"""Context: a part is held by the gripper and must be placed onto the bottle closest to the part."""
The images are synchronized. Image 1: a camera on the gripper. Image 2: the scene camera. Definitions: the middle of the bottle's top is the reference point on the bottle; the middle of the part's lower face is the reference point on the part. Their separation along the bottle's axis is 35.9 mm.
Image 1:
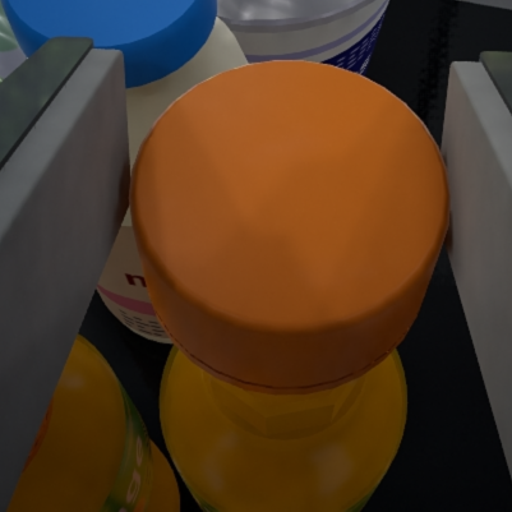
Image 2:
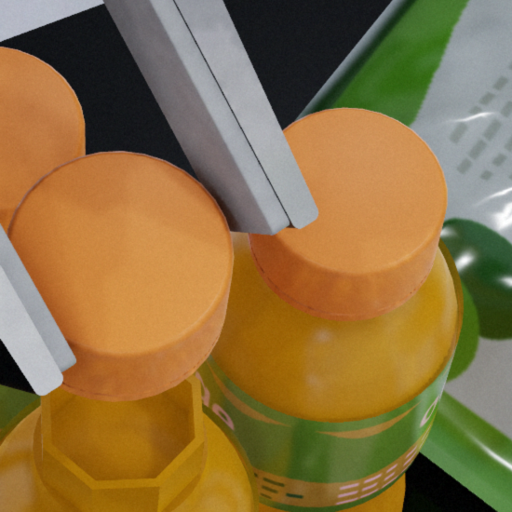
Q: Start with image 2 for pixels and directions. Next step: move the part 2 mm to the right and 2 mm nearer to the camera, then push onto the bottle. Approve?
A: Not yet. Swing the part's rear end 3.0° further from the camera, pivoting on its bottom. Then make that move, and slide it straight on.
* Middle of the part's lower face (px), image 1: (287, 257)
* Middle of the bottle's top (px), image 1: (285, 329)
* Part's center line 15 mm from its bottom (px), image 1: (291, 192)
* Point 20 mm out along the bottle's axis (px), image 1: (286, 282)
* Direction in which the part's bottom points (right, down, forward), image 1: [-0.06, 0.56, 0.83]
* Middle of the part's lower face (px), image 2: (115, 299)
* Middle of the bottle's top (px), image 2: (122, 413)
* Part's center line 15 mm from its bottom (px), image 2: (119, 257)
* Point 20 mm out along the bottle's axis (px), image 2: (125, 360)
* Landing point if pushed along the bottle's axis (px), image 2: (110, 399)
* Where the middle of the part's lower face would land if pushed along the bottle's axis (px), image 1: (285, 349)
